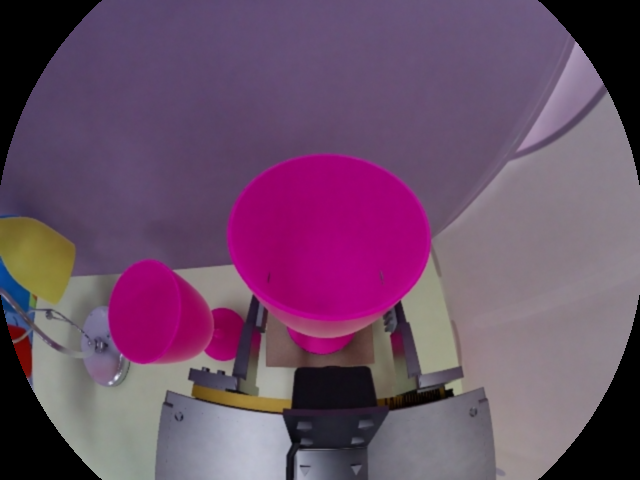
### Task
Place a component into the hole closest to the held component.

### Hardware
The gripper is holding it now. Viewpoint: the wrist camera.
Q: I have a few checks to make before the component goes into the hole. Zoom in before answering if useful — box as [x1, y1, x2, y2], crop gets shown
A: [220, 180, 420, 380]
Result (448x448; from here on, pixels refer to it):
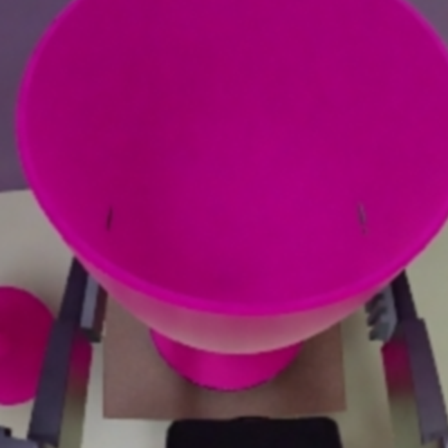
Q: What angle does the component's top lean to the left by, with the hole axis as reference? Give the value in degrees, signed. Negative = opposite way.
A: 0
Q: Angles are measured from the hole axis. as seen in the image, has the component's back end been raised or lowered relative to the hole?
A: it's been raised.
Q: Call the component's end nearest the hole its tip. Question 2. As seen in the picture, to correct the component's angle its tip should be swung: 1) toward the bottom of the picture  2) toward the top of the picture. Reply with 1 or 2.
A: 2
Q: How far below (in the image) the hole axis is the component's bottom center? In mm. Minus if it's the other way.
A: -0.1
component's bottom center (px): [228, 310]
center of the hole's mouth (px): [228, 311]
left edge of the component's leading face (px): [148, 309]
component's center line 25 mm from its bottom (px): [229, 297]
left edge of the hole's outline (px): [147, 310]
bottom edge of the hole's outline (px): [228, 391]
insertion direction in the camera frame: [-0.01, 0.47, 0.88]
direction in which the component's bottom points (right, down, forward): [-0.01, 0.55, 0.84]
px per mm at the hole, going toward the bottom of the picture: 2.0
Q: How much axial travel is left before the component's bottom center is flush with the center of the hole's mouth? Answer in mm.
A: Can't tell exactly from nearly end-on: roughly 0 to 23 mm. A side view would help.
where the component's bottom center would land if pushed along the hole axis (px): [228, 311]
